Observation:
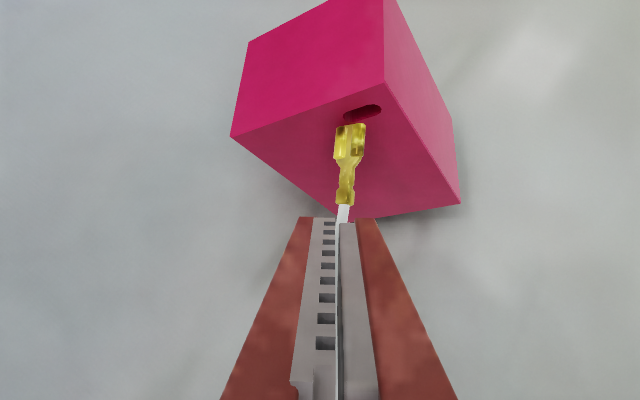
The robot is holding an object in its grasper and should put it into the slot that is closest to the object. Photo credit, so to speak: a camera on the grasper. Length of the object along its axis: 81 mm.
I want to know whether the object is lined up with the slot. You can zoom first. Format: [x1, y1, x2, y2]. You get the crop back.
[300, 100, 450, 250]
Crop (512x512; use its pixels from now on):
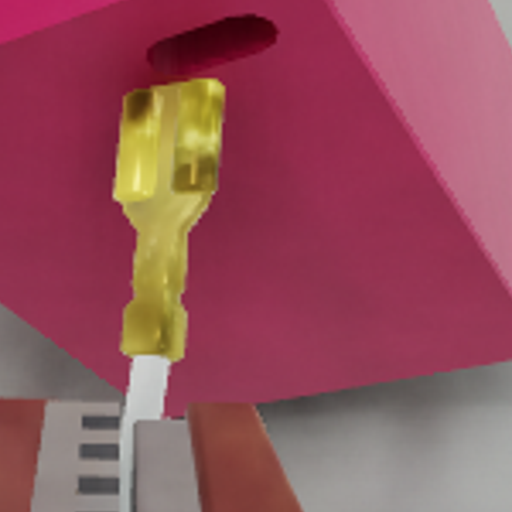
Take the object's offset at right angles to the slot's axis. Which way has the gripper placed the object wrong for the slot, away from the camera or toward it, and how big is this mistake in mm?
Away from the camera, 3.3 mm.
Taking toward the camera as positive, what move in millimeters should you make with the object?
3.3 mm
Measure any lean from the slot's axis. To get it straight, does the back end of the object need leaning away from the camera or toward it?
Toward the camera
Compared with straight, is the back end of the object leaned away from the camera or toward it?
Away from the camera
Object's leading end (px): (173, 83)
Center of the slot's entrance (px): (211, 46)
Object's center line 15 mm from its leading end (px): (163, 305)
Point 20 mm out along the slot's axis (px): (205, 332)
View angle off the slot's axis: 51°
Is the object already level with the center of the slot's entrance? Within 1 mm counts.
Yes
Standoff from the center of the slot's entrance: 0.4 mm
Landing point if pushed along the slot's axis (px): (173, 78)
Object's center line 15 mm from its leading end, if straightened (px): (166, 286)
